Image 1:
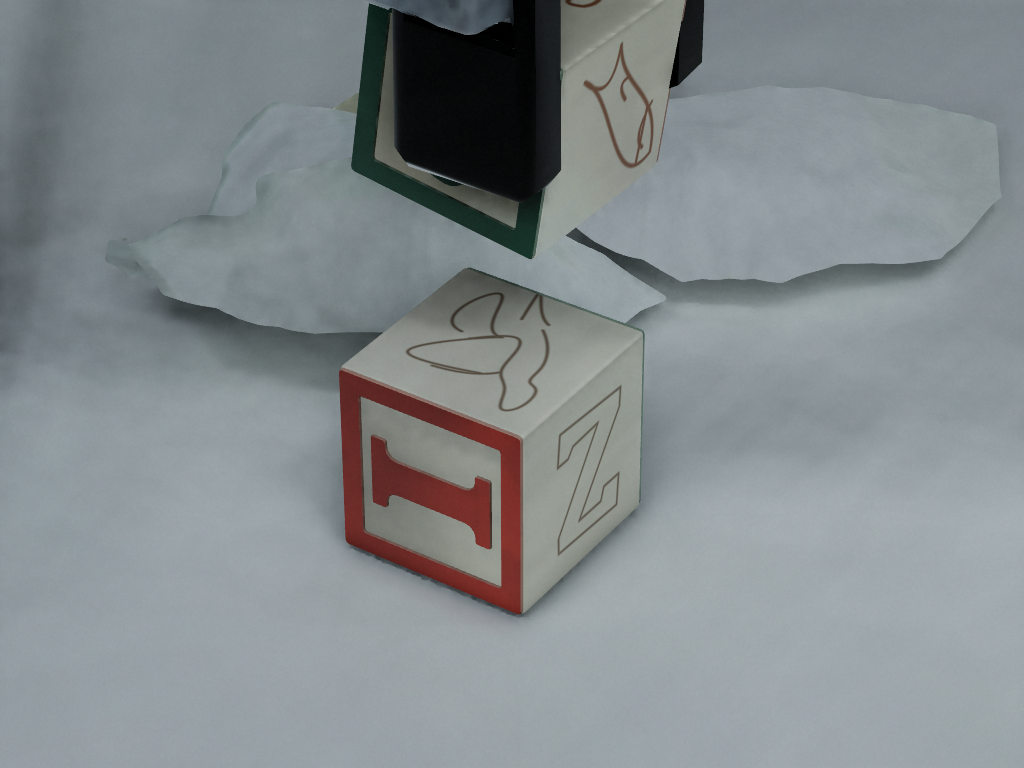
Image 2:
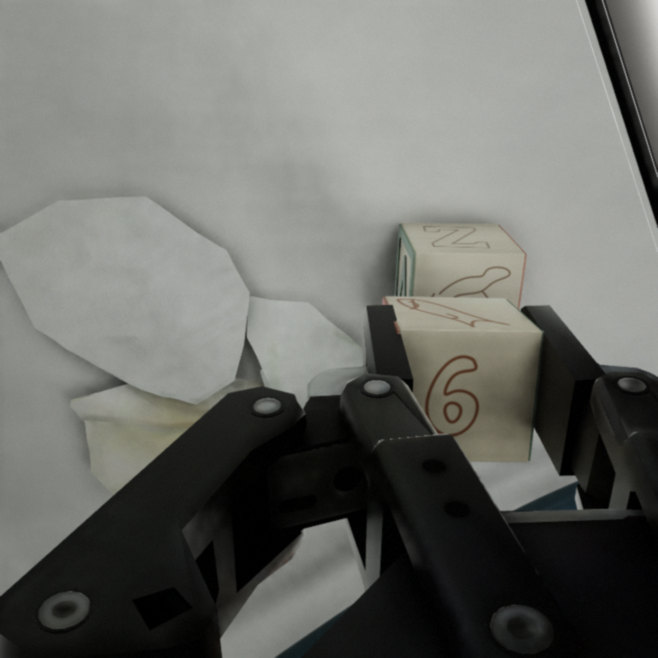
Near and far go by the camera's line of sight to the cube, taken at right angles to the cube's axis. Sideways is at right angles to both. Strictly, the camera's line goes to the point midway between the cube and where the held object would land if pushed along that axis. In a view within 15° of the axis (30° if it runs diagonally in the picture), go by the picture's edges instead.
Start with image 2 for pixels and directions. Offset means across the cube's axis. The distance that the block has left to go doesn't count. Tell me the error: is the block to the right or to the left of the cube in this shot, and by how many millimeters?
To the left, 11.3 millimeters

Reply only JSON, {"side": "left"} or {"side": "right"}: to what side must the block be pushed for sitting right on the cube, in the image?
{"side": "right"}

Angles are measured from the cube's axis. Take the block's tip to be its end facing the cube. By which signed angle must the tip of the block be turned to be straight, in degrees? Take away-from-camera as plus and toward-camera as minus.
-7°

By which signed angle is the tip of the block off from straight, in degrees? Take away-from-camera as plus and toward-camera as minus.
+7°

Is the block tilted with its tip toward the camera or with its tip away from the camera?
It's tilted 7° with its tip away from the camera.
